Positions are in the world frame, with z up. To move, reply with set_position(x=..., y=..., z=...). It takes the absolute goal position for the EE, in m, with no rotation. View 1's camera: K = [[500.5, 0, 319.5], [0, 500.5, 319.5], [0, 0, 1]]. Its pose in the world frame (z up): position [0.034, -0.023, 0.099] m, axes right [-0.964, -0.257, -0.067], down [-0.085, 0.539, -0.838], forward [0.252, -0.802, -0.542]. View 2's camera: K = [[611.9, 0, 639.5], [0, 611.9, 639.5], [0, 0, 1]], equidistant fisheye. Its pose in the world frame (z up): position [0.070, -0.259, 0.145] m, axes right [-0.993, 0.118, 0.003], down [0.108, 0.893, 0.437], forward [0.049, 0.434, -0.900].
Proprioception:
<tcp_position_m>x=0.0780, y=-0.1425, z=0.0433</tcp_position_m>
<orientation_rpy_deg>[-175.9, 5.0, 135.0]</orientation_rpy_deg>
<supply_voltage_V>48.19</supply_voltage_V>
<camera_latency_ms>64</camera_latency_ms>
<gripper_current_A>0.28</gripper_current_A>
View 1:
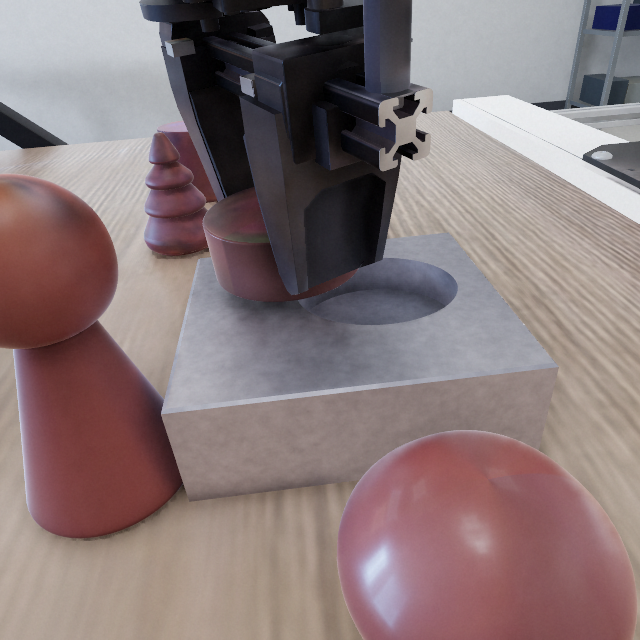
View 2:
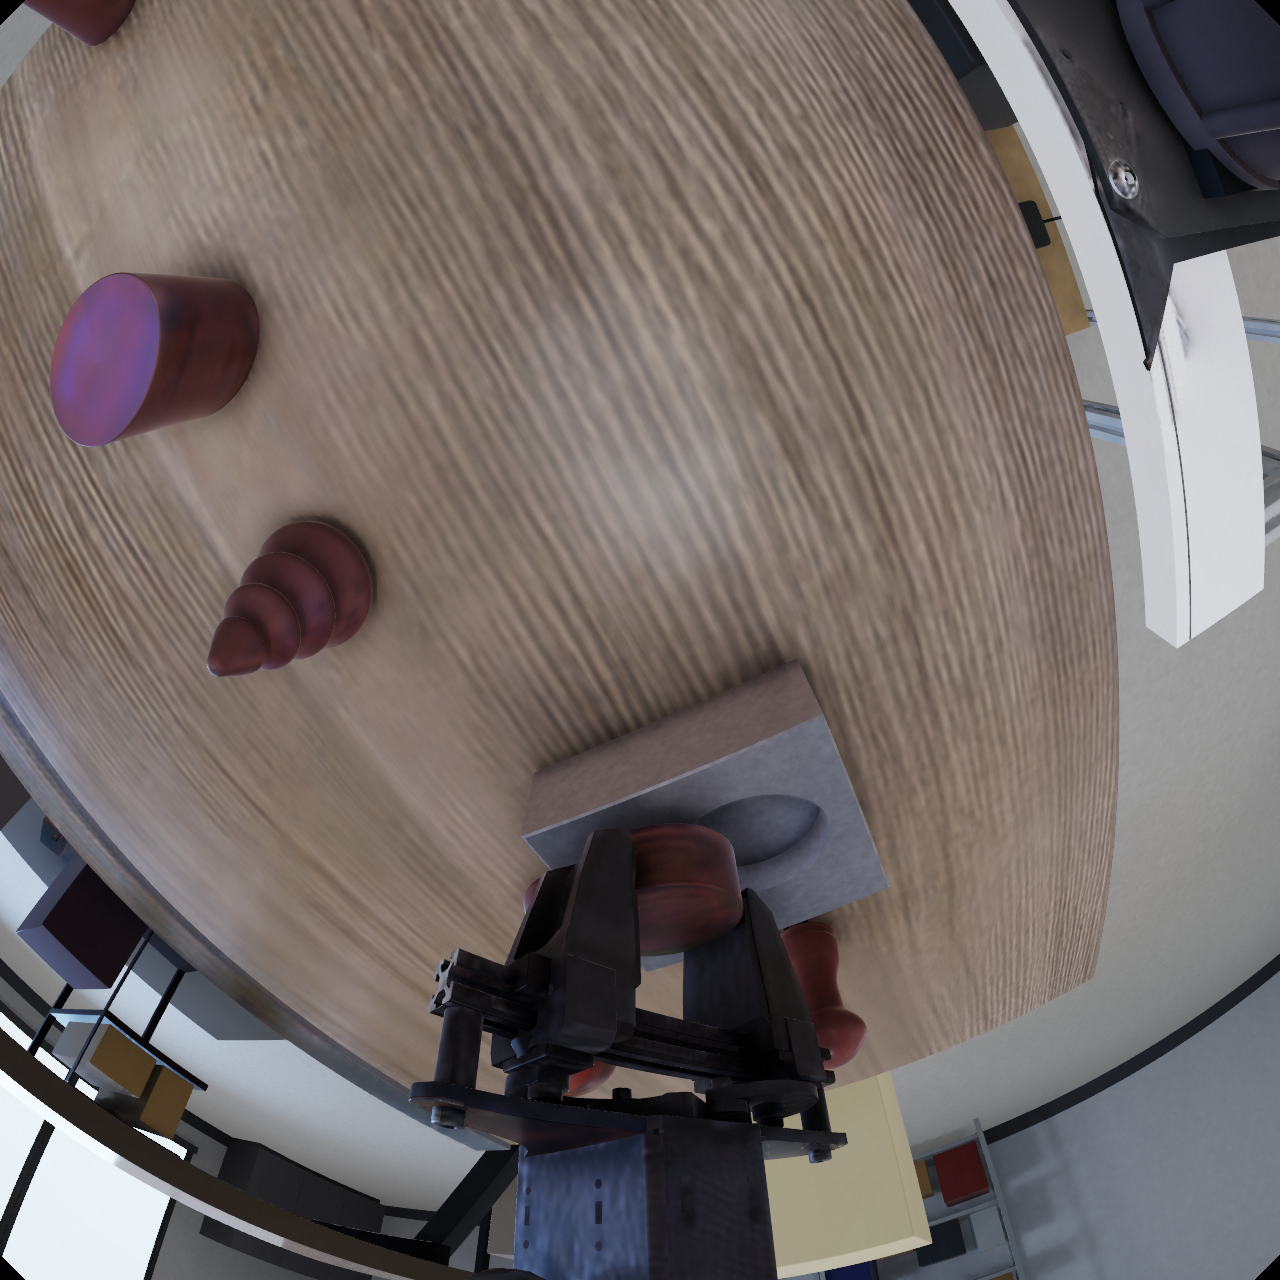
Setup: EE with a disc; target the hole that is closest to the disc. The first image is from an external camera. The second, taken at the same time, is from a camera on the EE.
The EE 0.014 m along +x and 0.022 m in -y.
set_position(x=0.0920, y=-0.1645, z=0.0433)

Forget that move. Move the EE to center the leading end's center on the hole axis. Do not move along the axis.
set_position(x=0.0529, y=-0.1409, z=0.0433)
